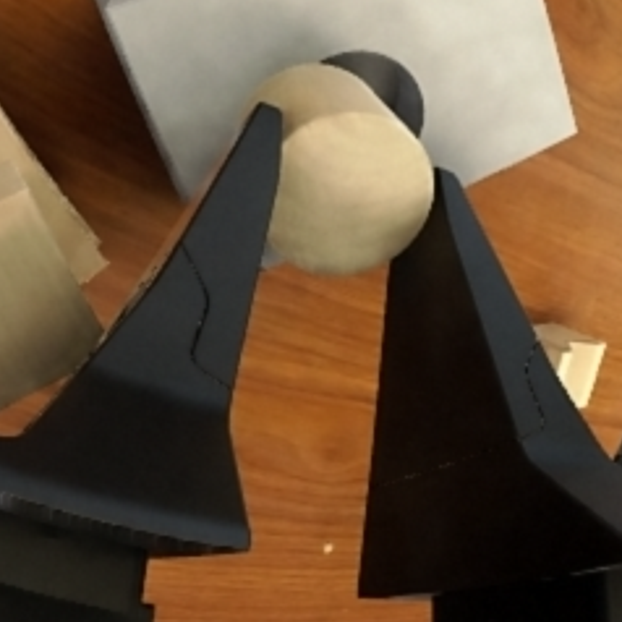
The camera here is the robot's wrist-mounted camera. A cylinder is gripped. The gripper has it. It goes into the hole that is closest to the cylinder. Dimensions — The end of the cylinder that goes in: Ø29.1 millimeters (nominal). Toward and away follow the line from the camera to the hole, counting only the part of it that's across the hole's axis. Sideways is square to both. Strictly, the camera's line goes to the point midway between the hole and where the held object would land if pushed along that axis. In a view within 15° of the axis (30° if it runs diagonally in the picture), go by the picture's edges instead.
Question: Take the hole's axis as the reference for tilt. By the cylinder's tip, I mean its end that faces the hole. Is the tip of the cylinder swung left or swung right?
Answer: It's swung left.
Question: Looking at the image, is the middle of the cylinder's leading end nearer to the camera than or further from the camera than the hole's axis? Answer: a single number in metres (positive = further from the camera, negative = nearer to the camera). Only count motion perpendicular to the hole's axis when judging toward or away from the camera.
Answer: -0.006
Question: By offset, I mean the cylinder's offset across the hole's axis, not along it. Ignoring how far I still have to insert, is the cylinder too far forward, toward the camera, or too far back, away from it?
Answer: It's too far forward.
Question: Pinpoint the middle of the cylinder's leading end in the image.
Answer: [310, 134]
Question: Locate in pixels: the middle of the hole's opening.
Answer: [354, 120]
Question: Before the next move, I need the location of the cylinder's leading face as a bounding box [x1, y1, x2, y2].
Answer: [236, 63, 382, 201]
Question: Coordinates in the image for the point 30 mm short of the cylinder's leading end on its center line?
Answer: [349, 197]
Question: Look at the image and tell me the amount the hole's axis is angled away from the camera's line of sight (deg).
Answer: 24 degrees
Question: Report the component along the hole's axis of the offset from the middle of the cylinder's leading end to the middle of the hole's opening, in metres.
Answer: 0.008 m
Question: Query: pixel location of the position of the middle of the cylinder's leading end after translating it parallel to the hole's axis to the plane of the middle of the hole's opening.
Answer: [303, 120]
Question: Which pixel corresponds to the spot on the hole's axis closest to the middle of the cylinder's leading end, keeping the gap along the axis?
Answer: [364, 134]
